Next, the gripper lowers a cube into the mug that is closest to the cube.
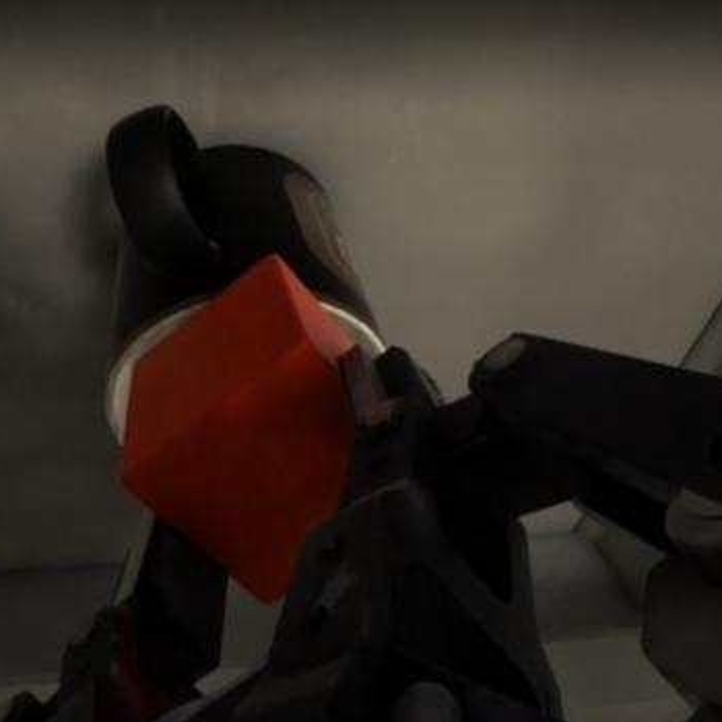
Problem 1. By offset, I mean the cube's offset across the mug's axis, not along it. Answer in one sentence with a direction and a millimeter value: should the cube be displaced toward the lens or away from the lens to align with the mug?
It should be displaced 28.6 mm away from the lens.

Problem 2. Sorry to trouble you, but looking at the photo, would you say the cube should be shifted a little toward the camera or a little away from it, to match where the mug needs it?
away

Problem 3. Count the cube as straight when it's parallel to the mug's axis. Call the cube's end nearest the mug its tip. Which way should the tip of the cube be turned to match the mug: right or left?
Right

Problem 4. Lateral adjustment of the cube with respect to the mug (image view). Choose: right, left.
Left

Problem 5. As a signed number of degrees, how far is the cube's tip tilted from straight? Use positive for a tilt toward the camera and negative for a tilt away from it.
-16°

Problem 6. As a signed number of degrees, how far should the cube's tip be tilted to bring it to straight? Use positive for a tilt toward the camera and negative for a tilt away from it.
+16°
